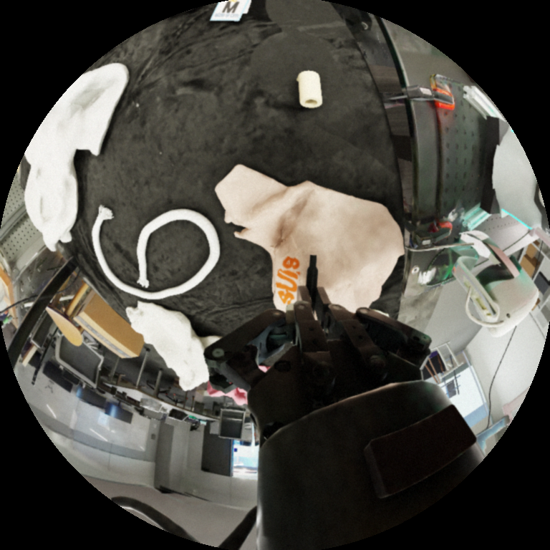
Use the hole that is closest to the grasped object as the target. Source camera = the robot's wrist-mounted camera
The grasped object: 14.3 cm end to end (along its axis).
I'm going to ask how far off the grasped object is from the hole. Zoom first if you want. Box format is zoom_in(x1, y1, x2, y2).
zoom_in(170, 30, 470, 330)
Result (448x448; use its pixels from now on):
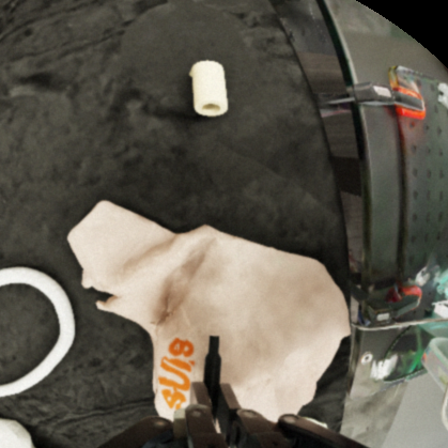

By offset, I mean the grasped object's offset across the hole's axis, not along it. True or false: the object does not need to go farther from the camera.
False

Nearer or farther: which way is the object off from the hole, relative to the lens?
Nearer

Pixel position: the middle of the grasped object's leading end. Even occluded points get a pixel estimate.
(214, 335)

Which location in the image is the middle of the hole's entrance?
(211, 108)

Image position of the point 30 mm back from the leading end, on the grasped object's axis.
(211, 385)

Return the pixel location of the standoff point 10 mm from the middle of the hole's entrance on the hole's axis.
(211, 121)

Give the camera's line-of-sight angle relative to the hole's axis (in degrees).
57.2°

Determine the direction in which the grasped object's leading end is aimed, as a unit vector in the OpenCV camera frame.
[0.01, -0.96, -0.27]

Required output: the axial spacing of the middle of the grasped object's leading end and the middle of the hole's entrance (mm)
140.8 mm

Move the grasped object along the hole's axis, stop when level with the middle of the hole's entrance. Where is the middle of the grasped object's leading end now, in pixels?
(210, 103)
